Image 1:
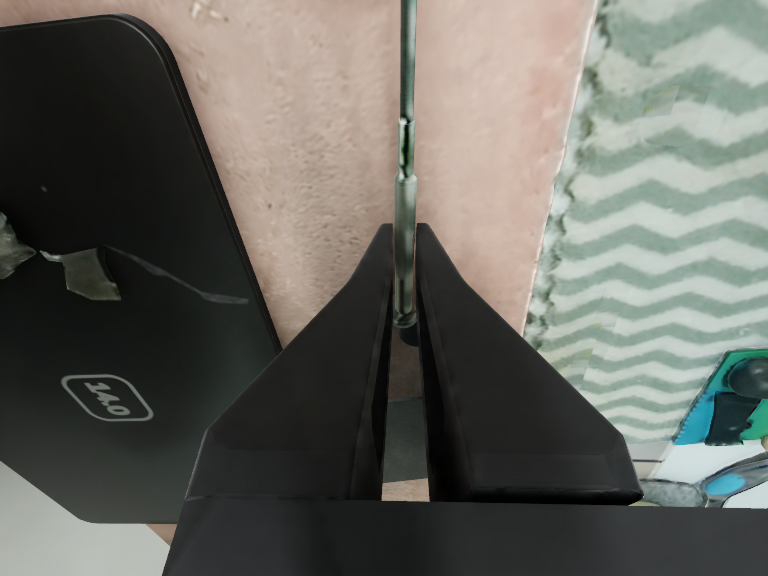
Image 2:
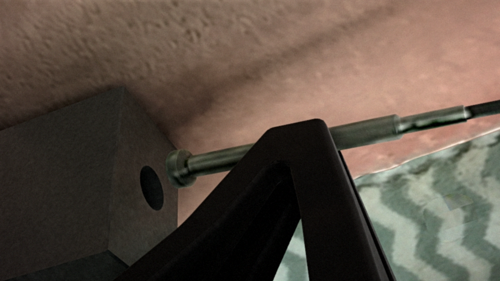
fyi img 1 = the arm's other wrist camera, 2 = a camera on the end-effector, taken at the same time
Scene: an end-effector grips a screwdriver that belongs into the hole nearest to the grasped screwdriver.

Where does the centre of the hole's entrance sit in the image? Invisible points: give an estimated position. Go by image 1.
(416, 334)

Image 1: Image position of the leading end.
(403, 317)

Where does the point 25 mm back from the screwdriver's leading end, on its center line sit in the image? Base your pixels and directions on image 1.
(404, 271)

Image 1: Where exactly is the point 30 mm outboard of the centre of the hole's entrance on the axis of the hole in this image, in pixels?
(422, 269)

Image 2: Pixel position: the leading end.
(174, 170)

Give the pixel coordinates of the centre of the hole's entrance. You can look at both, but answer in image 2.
(152, 188)

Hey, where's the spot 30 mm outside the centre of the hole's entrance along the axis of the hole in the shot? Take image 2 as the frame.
(252, 156)

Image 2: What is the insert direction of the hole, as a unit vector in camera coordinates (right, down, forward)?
[-0.92, 0.30, 0.26]

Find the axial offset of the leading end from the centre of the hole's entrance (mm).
9.9

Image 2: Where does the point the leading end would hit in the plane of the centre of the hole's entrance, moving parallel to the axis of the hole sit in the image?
(141, 180)

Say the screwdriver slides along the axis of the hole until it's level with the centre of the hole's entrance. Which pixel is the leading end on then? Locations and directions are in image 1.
(401, 337)

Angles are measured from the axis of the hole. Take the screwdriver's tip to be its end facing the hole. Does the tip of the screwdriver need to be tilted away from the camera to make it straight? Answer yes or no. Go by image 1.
no

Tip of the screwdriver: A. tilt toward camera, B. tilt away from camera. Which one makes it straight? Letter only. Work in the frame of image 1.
A

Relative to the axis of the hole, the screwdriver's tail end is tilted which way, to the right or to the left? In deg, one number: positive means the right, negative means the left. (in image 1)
-2

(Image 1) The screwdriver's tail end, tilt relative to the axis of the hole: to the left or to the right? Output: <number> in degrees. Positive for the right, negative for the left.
-2

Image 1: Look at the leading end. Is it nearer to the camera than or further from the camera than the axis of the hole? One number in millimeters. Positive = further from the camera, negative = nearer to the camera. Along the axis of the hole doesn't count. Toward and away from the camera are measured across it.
-2.4

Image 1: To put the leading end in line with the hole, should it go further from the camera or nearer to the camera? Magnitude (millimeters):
2.4 mm further

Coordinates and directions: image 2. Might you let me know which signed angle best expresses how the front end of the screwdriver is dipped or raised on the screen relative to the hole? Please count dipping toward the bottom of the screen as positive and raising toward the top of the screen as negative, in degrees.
-6°

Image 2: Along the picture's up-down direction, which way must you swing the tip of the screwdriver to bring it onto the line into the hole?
Downward

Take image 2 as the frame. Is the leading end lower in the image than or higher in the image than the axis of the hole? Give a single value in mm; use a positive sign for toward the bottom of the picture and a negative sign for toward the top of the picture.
-2.8
